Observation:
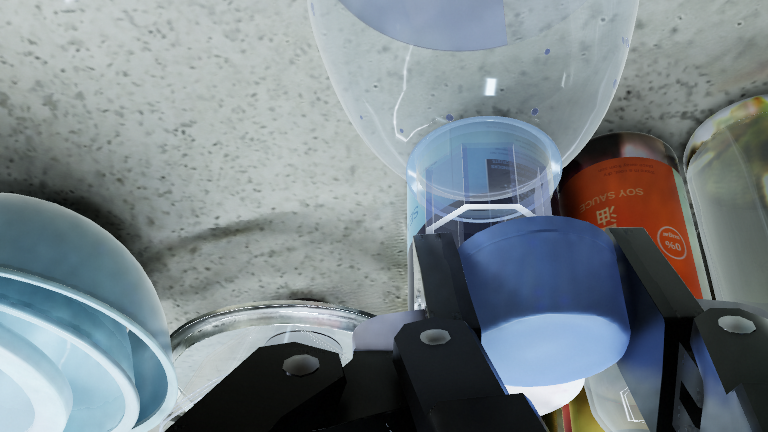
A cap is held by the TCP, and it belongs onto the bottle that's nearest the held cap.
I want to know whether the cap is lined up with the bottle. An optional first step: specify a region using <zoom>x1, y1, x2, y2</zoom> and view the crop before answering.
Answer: <zoom>310, 0, 660, 350</zoom>
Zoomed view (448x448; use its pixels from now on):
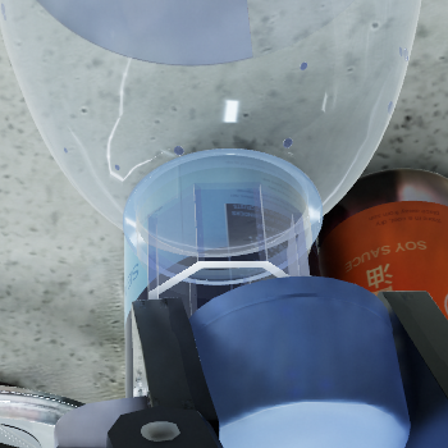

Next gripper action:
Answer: Tilt the cap's tail end 2 degrees left and 4 degrees closer to the camera, pivoting on its leading end. Shift the cap 8 mm left and 2 mm closer to the camera. Then slide it straight on.
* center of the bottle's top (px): (228, 311)
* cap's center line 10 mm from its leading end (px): (292, 396)
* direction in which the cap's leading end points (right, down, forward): [-0.03, -0.82, 0.58]
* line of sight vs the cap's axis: 59 degrees
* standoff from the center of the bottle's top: 4 mm
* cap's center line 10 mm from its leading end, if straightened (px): (289, 394)
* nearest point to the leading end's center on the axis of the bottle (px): (229, 331)
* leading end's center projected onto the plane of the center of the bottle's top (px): (281, 315)
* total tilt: 5 degrees
